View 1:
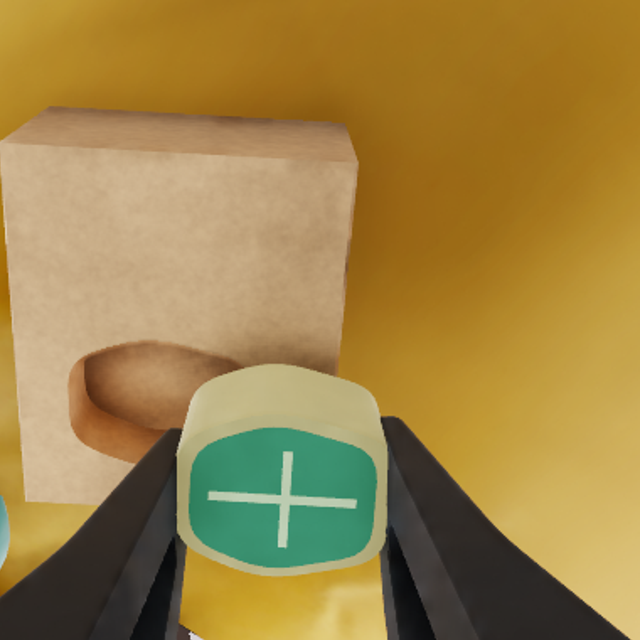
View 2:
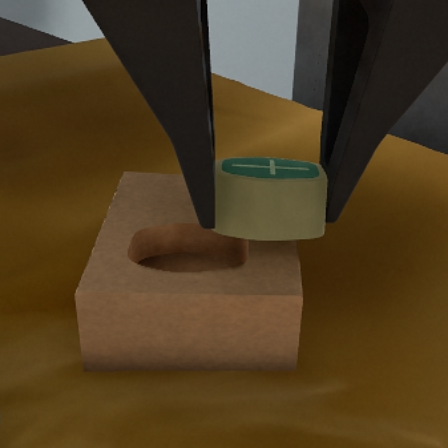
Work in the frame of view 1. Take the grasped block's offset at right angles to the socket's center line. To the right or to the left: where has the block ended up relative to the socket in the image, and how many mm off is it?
To the right, 20.4 mm
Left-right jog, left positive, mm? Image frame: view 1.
20.4 mm
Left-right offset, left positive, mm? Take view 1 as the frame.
-20.4 mm
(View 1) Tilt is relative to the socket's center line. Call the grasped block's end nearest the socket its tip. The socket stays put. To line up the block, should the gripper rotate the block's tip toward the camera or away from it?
Rotate the tip 10° toward the camera.
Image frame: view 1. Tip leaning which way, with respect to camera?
Away from the camera.
